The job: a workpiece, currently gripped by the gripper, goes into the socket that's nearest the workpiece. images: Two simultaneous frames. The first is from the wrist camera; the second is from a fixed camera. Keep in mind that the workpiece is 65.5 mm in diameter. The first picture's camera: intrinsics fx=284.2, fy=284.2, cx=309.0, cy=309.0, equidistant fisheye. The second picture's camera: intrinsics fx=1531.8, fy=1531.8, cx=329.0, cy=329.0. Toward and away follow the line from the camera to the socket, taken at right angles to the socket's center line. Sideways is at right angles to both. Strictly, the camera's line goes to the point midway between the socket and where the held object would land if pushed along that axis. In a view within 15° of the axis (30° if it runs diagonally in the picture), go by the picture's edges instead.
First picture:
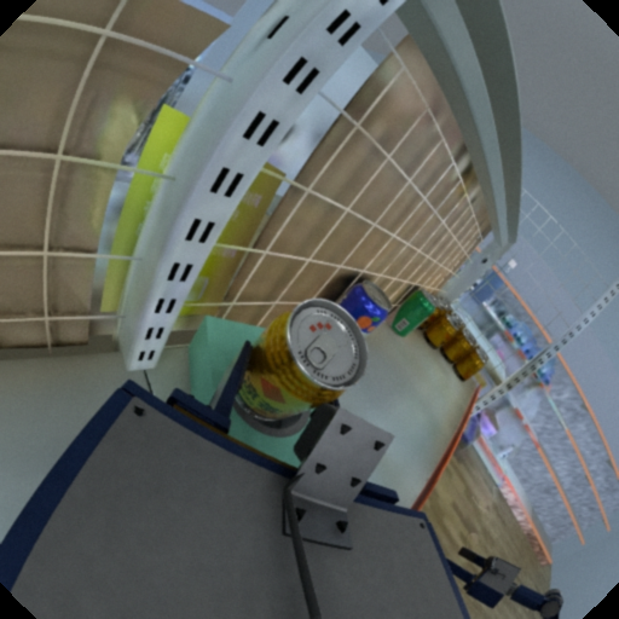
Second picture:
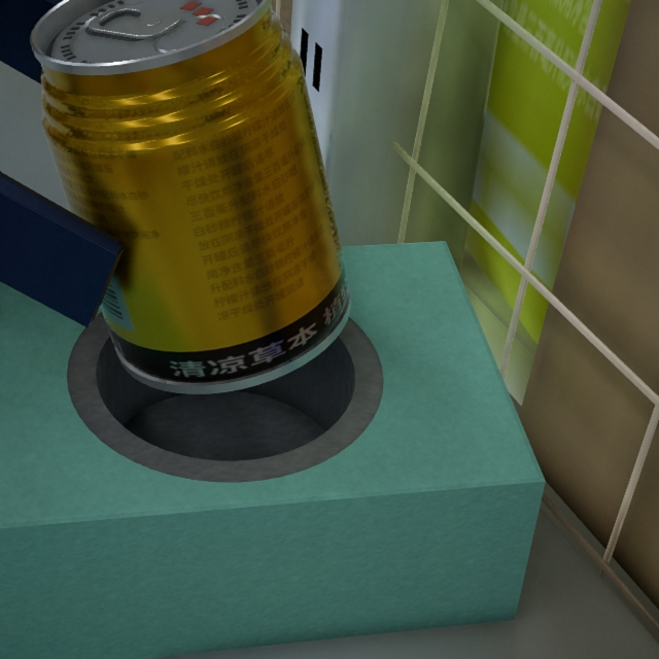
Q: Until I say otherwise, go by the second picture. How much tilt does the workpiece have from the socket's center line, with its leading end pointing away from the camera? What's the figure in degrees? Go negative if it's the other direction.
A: -5
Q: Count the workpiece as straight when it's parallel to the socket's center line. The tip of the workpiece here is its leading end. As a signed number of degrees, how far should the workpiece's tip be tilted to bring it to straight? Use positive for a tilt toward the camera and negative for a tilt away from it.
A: -5°
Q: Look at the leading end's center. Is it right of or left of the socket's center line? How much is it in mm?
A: 1.4 mm right
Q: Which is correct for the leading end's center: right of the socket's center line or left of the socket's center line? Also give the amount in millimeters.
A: 1.4 mm right
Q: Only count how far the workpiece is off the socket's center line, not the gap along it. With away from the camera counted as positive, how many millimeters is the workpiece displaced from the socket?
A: 9.2 mm
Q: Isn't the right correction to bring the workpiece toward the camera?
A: Yes
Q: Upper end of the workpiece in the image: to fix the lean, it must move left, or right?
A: right
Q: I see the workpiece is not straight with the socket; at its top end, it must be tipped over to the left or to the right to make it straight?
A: It must be tipped to the right.
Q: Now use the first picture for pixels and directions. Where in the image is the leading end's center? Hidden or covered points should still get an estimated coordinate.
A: (267, 383)
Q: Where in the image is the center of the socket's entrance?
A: (271, 391)
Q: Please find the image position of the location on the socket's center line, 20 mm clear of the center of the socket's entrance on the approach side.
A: (283, 381)
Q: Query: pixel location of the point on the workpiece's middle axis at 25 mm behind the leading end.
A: (280, 374)
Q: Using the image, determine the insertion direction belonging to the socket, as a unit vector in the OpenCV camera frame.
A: [-0.59, 0.64, 0.50]
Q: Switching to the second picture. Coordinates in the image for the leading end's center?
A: (233, 320)
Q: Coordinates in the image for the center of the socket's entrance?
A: (226, 370)
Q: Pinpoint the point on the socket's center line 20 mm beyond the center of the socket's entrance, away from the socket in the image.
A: (228, 312)
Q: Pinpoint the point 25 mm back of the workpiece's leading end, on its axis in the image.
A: (212, 243)
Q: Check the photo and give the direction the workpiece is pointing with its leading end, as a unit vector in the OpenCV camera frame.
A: [0.19, 0.81, 0.55]
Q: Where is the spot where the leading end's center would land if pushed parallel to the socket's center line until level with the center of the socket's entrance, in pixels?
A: (232, 349)
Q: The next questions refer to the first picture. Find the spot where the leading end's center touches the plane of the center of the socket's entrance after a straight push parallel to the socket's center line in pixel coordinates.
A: (261, 388)
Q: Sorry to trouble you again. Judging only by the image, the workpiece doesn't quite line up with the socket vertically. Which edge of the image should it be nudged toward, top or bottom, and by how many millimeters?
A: Bottom, 7.7 mm
